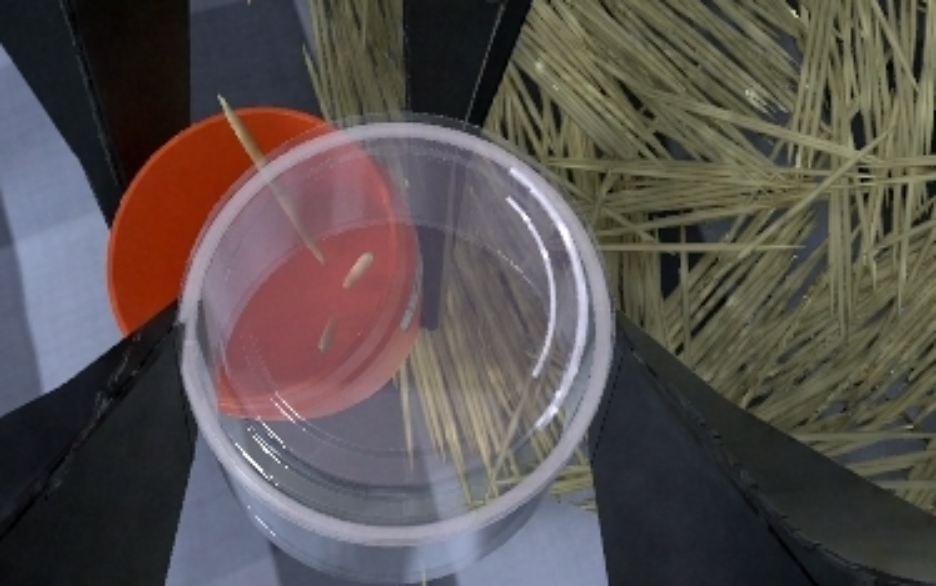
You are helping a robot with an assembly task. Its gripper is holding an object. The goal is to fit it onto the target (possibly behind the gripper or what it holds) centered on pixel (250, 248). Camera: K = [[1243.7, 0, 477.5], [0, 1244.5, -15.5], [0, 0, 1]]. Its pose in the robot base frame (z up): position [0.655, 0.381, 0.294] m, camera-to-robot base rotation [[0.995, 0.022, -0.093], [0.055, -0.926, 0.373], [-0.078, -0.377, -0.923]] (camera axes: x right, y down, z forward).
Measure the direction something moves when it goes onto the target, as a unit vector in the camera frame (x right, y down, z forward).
[0.08, 0.38, 0.92]
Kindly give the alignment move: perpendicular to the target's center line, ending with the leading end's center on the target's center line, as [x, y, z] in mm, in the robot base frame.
[-25.2, 19.5, 0.0]
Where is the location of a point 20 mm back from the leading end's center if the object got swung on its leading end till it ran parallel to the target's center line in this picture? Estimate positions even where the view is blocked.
(369, 372)
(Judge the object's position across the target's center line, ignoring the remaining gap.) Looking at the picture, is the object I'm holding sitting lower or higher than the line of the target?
lower
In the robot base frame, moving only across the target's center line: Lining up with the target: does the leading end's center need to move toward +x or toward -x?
-x
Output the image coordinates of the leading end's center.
(393, 386)
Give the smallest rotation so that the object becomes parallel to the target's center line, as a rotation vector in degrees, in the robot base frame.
[13, -8, 0]
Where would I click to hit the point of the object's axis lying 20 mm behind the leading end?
(397, 335)
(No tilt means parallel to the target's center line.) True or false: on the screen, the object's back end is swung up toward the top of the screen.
True
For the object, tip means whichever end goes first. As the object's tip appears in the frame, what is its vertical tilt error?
Tip tilted down
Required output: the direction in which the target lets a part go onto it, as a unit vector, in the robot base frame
[0.00, 0.00, -1.00]
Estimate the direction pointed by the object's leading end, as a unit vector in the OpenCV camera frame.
[-0.07, 0.57, 0.82]
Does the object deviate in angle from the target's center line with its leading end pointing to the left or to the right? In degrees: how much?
Left, 8.7°
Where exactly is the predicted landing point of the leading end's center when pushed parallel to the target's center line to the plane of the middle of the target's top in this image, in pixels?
(407, 393)
